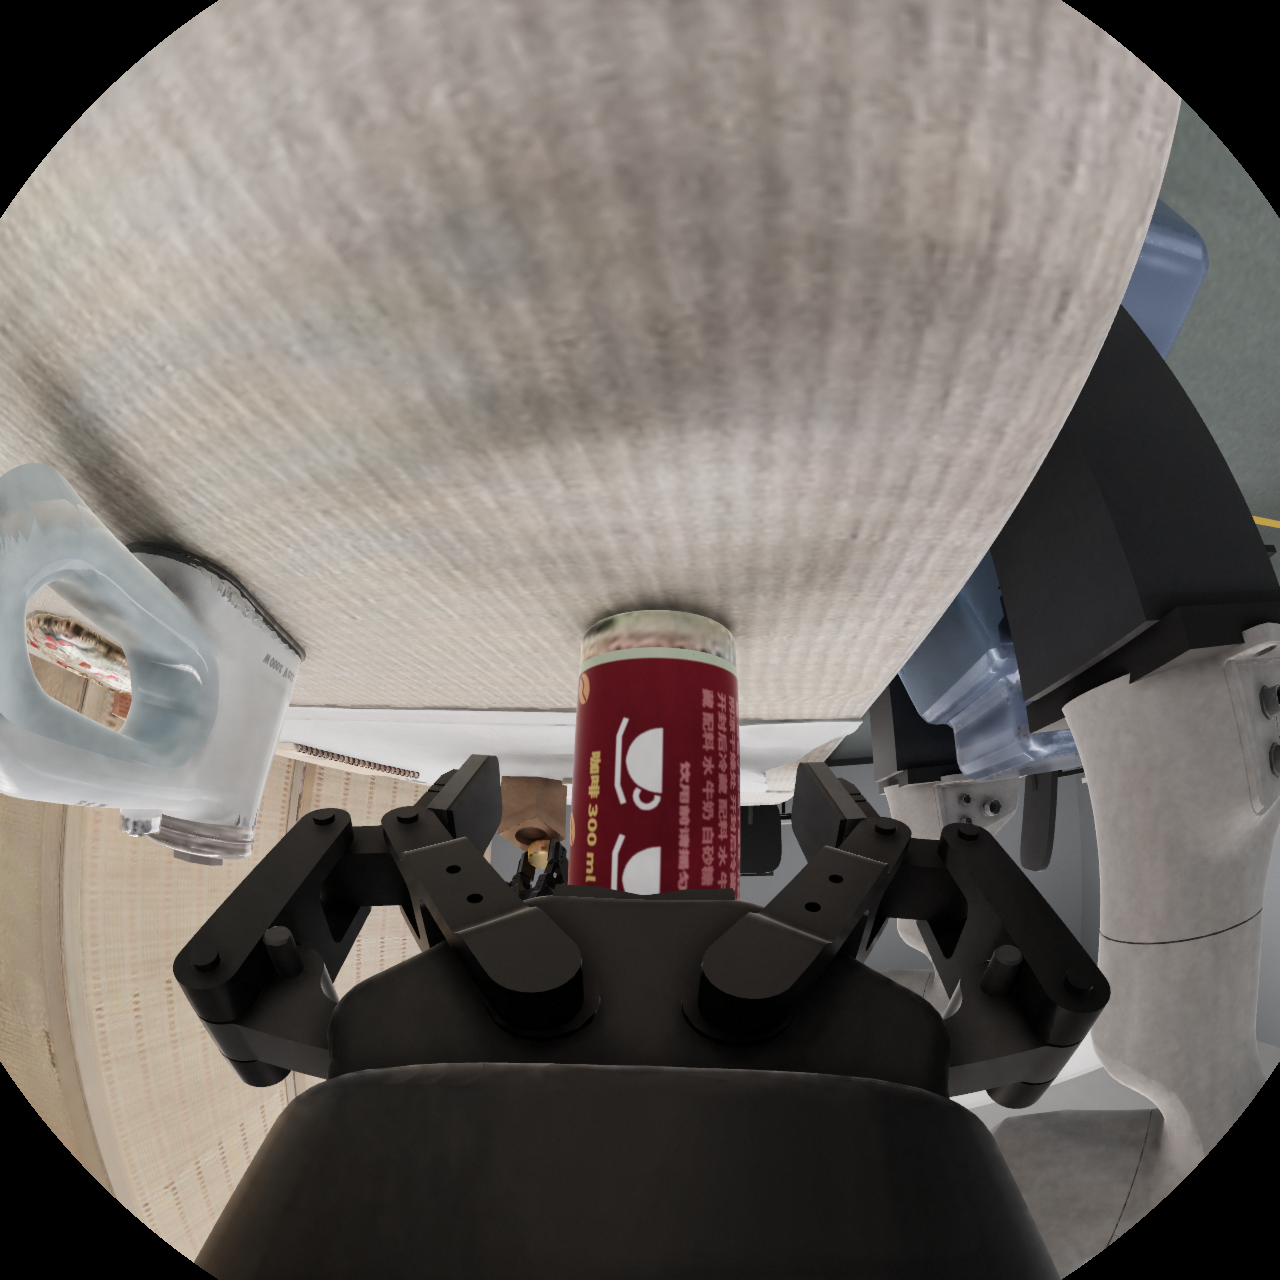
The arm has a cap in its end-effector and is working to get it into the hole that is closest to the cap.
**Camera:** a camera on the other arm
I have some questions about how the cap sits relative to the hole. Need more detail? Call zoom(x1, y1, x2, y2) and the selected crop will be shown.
zoom(490, 790, 590, 890)
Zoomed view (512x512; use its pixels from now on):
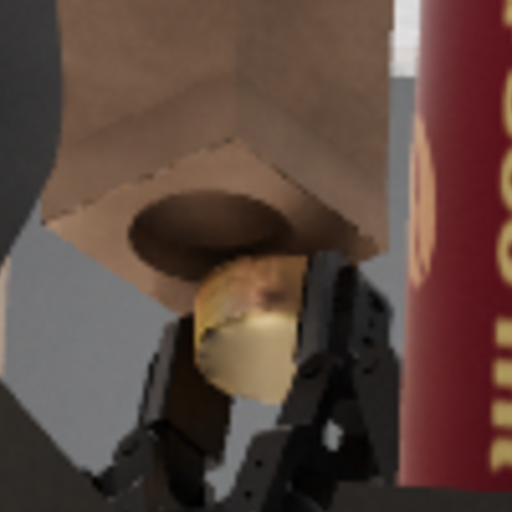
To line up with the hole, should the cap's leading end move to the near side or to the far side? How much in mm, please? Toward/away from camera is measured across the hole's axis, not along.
Can't tell exactly from this view: probably between 24 mm to the near side and 14 mm to the near side. I'd look again from closer, or from another side.
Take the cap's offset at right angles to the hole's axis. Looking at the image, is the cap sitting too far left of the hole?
No
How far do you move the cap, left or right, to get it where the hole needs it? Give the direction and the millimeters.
16 mm left
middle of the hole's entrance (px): x=212, y=238
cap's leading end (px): x=276, y=301
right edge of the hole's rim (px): x=296, y=240
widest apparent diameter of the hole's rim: 169 px
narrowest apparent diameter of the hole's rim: 93 px
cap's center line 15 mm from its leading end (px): x=275, y=349
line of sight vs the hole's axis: 56°
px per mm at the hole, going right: 4.1
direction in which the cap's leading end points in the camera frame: [-0.12, -0.52, 0.84]
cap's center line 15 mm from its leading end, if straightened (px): x=276, y=351
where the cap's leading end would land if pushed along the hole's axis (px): x=275, y=283
